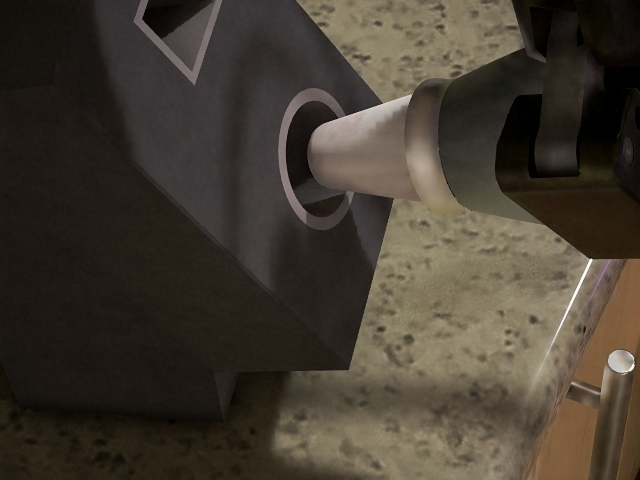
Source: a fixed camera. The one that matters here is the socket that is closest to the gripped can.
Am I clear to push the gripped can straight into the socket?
Yes. It's lined up and straight, so slide it straight in.

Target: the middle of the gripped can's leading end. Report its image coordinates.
(319, 156)

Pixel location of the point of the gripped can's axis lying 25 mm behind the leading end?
(396, 149)

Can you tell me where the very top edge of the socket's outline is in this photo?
(313, 100)

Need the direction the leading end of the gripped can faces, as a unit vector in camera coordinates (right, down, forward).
[-0.85, 0.05, 0.53]

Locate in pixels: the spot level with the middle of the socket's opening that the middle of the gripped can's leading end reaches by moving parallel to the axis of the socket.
(318, 156)

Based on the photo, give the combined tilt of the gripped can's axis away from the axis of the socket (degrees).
1.4°
